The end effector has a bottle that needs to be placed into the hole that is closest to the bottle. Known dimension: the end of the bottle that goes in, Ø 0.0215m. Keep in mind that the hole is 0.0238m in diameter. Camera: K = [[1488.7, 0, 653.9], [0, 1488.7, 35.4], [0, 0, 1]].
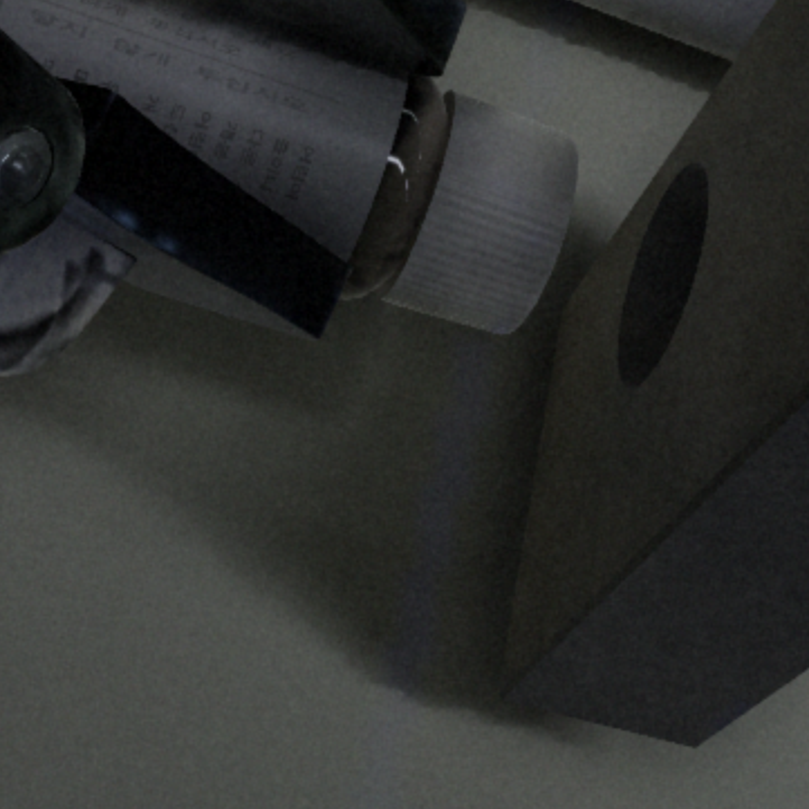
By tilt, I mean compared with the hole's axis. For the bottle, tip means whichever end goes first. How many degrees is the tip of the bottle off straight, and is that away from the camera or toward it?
4°, away from the camera
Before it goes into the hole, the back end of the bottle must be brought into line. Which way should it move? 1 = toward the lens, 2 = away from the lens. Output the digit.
2
